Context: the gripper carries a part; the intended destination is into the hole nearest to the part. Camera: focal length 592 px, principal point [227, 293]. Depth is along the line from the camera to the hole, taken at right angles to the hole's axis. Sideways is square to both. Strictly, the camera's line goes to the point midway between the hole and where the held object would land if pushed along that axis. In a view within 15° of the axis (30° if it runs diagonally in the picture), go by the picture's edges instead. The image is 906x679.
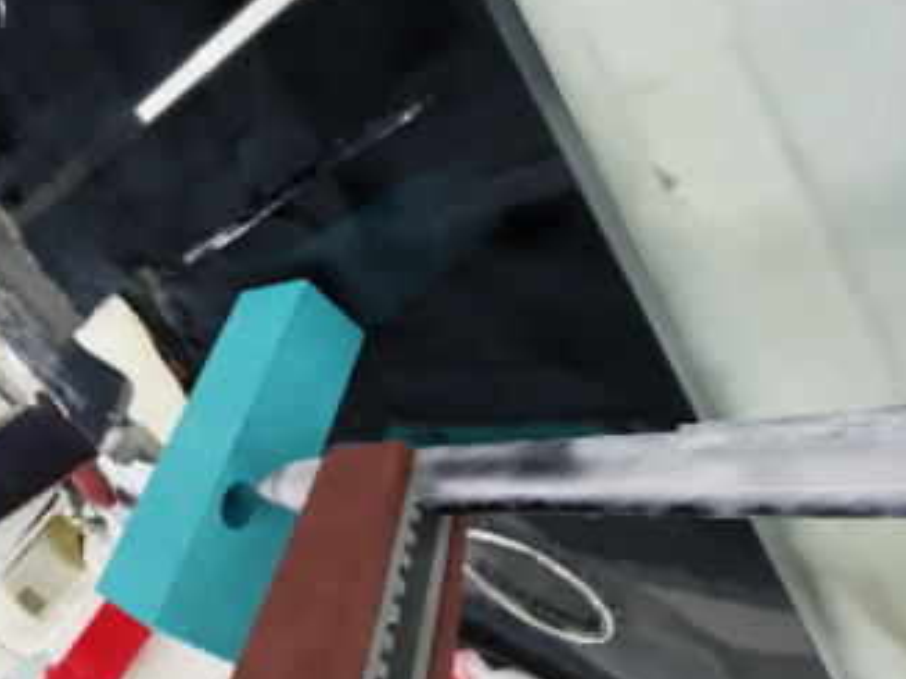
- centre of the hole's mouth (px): [238, 505]
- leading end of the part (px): [257, 487]
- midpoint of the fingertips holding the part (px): [393, 484]
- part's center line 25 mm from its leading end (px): [331, 484]
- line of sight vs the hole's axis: 38°
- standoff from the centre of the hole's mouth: 2.7 mm
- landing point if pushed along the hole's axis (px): [250, 486]
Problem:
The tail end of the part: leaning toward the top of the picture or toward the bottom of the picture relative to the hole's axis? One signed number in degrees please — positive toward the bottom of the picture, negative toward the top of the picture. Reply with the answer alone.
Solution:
-9
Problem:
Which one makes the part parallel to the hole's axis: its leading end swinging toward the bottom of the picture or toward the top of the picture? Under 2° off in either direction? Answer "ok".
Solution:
up
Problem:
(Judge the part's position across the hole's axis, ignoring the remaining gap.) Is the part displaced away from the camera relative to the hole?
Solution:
Yes
